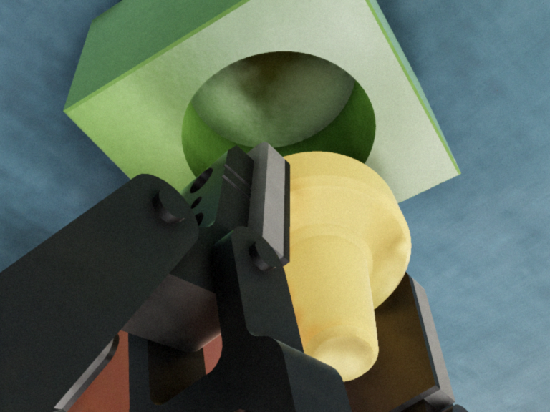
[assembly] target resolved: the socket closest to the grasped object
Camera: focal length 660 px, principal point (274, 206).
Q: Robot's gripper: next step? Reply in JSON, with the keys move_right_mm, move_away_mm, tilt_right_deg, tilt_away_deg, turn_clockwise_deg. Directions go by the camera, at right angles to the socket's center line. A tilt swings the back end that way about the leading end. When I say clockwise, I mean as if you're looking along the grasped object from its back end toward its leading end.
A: {"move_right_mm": -4.4, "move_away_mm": -22.0, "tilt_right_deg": 0, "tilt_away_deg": 10, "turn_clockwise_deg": 0}
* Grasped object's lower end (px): (311, 228)
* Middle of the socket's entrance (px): (279, 139)
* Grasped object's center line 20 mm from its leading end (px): (320, 279)
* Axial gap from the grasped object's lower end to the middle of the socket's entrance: 7.2 mm
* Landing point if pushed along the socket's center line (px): (308, 208)
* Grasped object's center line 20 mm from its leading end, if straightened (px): (322, 290)
